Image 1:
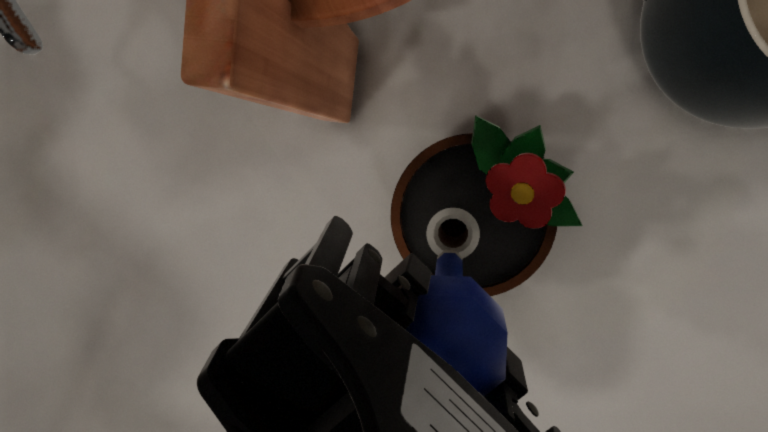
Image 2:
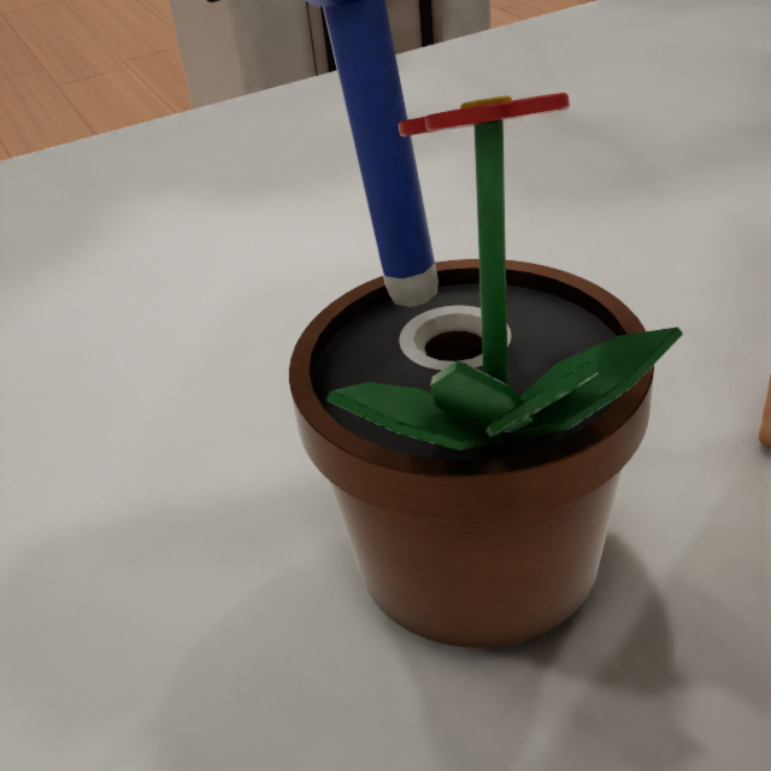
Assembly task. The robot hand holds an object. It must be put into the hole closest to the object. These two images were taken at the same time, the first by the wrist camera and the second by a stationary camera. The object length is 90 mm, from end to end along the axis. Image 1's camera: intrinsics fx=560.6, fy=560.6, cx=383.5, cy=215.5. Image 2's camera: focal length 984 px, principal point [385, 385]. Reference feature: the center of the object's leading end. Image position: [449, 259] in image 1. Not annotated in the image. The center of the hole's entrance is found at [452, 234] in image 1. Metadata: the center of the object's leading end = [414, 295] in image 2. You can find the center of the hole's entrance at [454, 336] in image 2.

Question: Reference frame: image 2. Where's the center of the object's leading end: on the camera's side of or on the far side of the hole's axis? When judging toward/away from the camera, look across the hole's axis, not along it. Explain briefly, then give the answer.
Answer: Leading end at [414, 295], hole at [454, 336]
Gap along the axis ≈ 6.2 mm
Pushed straight in, it lands at [416, 321]
Its miss has a component of 18.0 px away from the camera
Scale that way ≈ 2.87 px/mm
Offset = 18.0 / 2.87 = 6.3 mm
=> Far side
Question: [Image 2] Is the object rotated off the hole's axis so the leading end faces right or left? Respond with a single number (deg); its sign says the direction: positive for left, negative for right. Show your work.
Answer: Leading end at [414, 295]
50 mm back along its center line: [361, 43]
If it were straight, that would be at [392, 44]
The difference has a component of 31.2 px left
At about 5.93 px/mm, that's 31.2 / 5.93 = 5.3 mm
Its back end leans asin(5.3 / 50) = 6° that way, so its leading end points right
=> -6
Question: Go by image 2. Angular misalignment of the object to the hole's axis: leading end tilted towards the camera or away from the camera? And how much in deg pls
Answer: Towards, 4°
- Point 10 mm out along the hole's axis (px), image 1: [452, 237]
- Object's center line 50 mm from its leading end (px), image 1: [447, 306]
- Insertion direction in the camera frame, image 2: [0.09, 0.78, 0.61]
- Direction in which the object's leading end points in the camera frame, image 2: [0.19, 0.81, 0.55]
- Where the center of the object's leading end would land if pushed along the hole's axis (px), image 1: [450, 256]
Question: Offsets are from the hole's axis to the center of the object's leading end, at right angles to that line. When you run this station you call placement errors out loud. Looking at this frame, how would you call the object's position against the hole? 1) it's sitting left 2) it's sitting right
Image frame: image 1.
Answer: 1
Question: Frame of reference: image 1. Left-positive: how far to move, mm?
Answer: -1.0 mm
